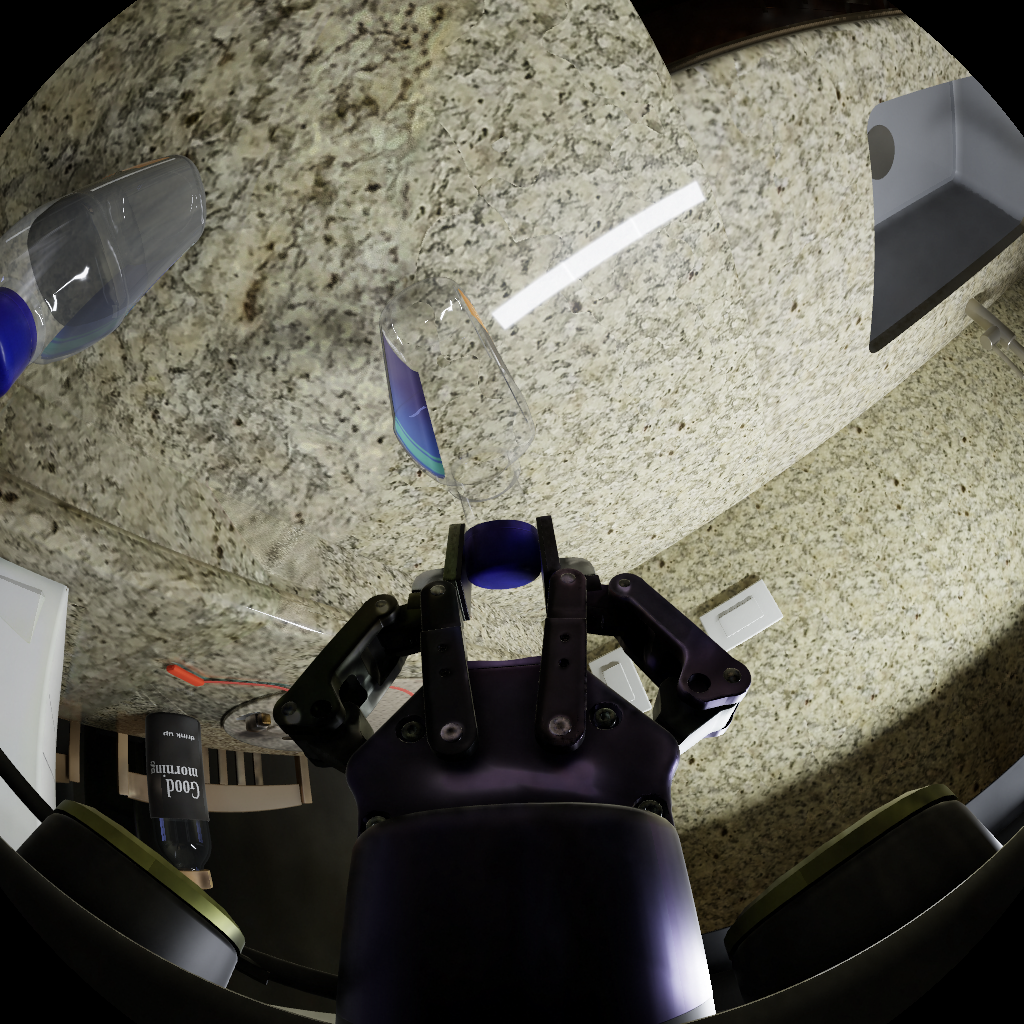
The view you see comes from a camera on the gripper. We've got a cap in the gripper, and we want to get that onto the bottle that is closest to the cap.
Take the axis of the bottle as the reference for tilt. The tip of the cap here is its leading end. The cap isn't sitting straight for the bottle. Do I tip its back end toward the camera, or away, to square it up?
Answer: Toward
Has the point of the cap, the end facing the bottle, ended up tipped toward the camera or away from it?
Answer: Toward the camera
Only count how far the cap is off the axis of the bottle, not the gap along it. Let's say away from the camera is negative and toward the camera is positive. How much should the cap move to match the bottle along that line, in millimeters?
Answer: +8.7 mm
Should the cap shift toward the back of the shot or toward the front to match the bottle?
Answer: Toward the front
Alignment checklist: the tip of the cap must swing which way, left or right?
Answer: left
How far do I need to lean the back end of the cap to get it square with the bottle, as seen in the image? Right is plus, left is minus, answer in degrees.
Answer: 13.6°
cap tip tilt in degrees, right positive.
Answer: 13.6
